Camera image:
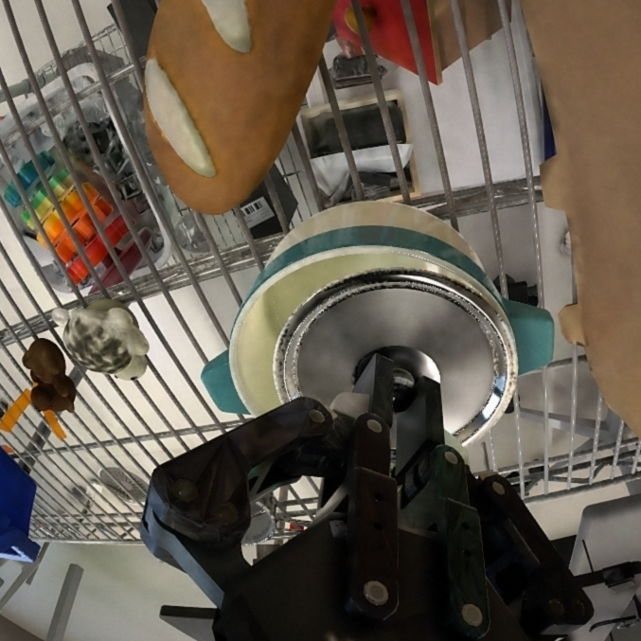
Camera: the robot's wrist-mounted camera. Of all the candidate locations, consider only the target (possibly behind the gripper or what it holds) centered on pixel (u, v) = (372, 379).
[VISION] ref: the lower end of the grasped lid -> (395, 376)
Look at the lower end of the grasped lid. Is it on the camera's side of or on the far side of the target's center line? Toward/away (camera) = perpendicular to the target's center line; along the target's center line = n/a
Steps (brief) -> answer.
Leading end at (395, 376), target at (372, 379)
Gap along the axis ≈ 7.1 mm
Pushed straight in, it lands at (395, 364)
Its miss has a component of 14.3 px towards the camera
Scale that way ≈ 1.76 px/mm
Offset = 14.3 / 1.76 = 8.1 mm
=> camera's side
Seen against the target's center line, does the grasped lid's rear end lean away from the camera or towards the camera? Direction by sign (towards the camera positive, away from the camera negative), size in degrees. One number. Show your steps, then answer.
Leading end at (395, 376)
10 mm back along its center line: (395, 391)
If it were straight, that would be at (396, 393)
The difference has a component of 1.7 px towards the camera
At about 1.83 px/mm, that's 1.7 / 1.83 = 0.9 mm
Its rear end leans asin(0.9 / 10) = 5° that way, so its leading end points away from the camera
=> 5
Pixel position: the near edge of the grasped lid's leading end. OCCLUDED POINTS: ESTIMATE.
(397, 280)
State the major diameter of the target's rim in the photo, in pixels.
276 px
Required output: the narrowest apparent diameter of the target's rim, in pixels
210 px
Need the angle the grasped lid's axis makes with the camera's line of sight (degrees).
37°
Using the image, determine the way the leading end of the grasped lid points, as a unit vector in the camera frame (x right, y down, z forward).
[-0.02, -0.55, 0.84]
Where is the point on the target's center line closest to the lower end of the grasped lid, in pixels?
(372, 390)
